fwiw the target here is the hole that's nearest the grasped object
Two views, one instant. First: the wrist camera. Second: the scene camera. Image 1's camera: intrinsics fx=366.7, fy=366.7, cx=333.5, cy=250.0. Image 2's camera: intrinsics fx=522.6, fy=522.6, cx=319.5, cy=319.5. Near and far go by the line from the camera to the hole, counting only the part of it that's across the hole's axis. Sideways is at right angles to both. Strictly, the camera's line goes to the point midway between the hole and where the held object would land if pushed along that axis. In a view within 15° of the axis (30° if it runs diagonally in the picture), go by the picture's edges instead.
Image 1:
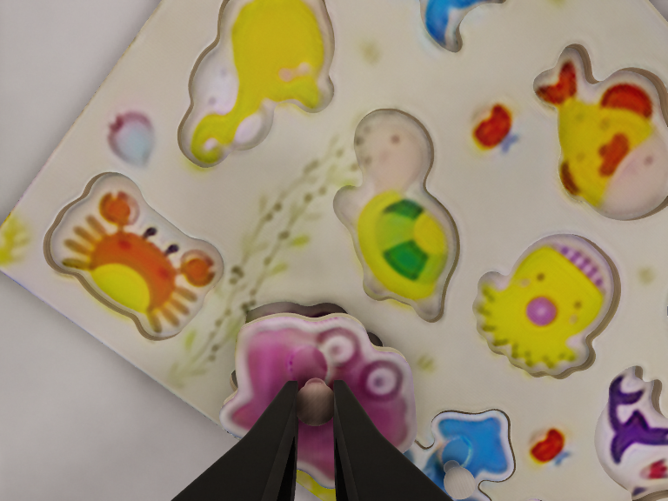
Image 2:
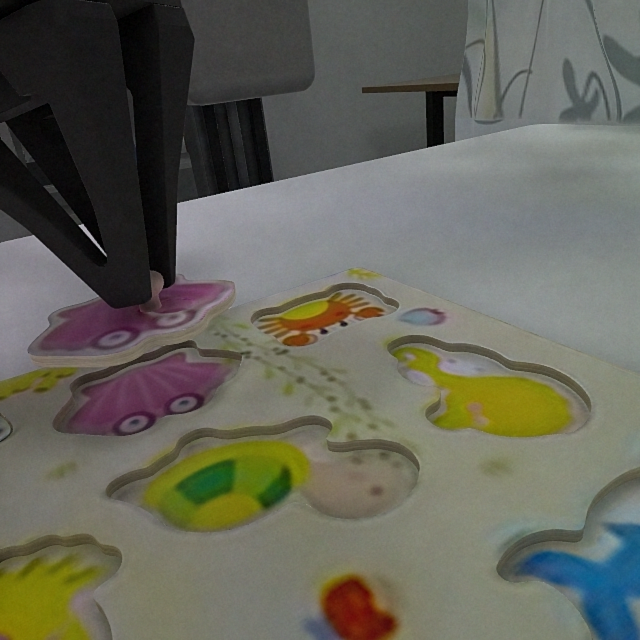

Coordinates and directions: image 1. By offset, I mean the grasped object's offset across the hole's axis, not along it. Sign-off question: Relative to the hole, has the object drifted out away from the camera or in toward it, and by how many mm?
In toward the camera, 5 mm
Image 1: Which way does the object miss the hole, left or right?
right
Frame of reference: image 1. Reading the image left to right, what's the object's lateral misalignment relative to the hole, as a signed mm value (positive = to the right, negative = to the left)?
+3 mm
